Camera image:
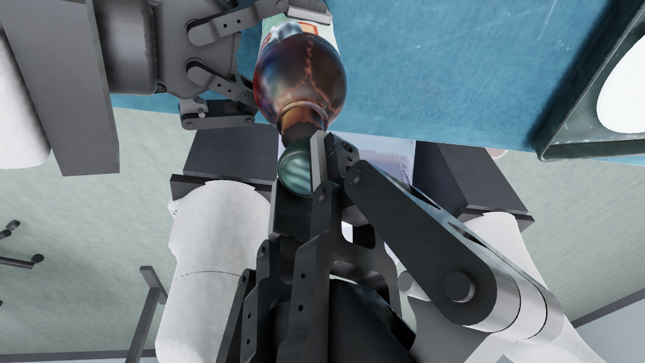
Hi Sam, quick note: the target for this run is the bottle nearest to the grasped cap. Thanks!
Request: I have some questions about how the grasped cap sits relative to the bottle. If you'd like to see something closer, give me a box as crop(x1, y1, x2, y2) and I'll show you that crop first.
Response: crop(260, 90, 380, 210)
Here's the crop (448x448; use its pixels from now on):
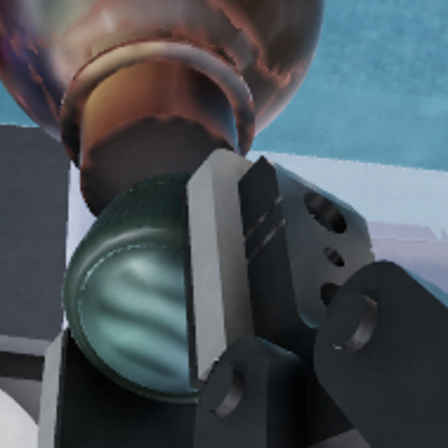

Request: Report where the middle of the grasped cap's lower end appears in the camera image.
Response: (191, 262)

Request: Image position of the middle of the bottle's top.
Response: (161, 182)

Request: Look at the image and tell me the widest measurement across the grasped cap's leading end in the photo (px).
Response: 200

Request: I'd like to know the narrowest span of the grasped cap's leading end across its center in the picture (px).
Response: 167

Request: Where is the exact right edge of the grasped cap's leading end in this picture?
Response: (290, 271)

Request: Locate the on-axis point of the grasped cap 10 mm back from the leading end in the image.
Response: (174, 298)

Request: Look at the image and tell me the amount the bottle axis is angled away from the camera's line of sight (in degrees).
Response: 39

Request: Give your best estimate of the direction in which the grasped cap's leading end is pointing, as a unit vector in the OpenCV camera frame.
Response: [0.21, -0.55, 0.81]

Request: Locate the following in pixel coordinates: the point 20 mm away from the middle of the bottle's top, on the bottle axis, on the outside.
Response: (164, 270)

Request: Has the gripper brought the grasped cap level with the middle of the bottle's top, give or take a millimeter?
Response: No

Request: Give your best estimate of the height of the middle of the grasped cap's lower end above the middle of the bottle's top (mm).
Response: 19

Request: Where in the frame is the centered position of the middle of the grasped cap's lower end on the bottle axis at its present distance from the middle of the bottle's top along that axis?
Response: (164, 266)

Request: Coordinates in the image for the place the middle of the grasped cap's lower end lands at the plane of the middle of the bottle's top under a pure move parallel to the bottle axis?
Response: (185, 178)

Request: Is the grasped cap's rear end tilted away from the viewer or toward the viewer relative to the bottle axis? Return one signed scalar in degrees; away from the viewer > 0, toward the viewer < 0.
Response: -13

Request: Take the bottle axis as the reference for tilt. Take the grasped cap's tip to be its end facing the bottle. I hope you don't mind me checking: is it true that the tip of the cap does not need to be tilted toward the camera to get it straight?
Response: No

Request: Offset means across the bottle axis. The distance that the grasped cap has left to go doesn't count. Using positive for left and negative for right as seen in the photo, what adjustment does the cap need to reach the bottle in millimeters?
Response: +4 mm

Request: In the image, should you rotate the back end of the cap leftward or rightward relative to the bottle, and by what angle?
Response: Rightward, 16°

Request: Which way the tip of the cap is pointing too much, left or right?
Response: It points too much to the right.
